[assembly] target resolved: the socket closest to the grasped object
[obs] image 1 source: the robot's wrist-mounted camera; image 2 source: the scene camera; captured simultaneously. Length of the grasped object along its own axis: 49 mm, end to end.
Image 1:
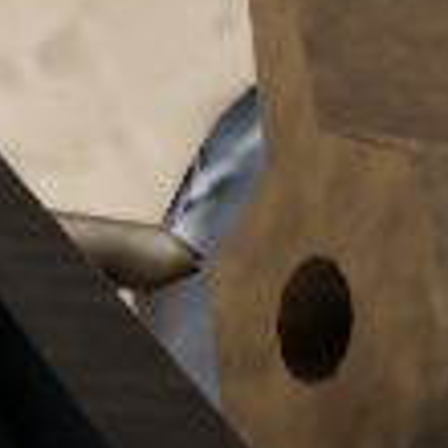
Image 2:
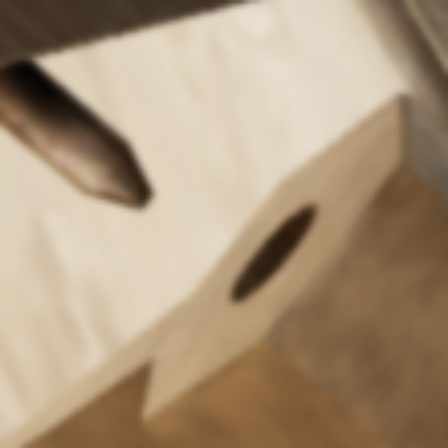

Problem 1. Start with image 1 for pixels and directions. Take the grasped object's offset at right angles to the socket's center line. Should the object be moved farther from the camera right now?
No
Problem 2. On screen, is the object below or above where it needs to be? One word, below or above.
above
